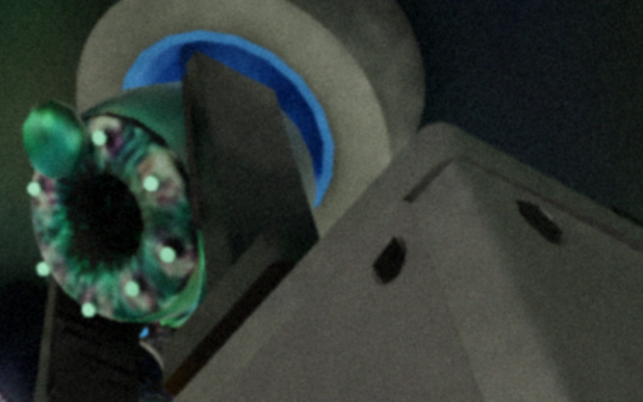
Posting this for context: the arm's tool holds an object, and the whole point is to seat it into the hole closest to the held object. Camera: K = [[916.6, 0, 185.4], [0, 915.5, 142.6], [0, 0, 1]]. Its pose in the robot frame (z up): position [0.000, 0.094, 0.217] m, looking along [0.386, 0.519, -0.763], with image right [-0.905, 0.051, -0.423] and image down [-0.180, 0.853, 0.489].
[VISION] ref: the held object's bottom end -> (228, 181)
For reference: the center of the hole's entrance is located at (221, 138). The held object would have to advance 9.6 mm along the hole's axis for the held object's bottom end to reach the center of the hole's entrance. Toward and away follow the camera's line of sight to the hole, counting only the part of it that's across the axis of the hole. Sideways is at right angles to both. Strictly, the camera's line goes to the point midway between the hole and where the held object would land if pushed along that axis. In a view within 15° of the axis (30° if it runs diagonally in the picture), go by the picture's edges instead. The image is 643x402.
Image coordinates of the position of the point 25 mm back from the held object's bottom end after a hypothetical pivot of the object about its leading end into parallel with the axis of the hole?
(185, 239)
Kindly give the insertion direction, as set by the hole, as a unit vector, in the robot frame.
[0.00, 0.00, -1.00]
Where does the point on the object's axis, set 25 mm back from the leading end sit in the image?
(168, 199)
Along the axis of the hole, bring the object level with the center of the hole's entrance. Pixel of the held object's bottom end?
(243, 161)
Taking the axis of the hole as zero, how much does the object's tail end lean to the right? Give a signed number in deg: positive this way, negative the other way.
-19
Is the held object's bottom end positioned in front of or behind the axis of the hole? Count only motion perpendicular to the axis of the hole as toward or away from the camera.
behind
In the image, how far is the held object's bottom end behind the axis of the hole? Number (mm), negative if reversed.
1.6
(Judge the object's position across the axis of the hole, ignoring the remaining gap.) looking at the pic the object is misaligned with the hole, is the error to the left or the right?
to the right
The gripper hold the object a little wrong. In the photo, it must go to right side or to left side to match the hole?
Left side
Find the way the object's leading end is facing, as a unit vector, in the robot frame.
[-0.18, 0.34, -0.92]
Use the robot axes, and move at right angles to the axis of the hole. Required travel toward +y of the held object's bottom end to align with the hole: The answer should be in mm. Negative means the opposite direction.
-5.6
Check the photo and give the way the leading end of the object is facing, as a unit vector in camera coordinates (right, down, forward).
[0.57, -0.13, 0.81]
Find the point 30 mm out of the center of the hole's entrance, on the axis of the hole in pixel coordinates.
(169, 202)
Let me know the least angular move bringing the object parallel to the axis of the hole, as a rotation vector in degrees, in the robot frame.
[-20, -11, 0]
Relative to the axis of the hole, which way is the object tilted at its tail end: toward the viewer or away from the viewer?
toward
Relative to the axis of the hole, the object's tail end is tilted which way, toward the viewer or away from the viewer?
toward
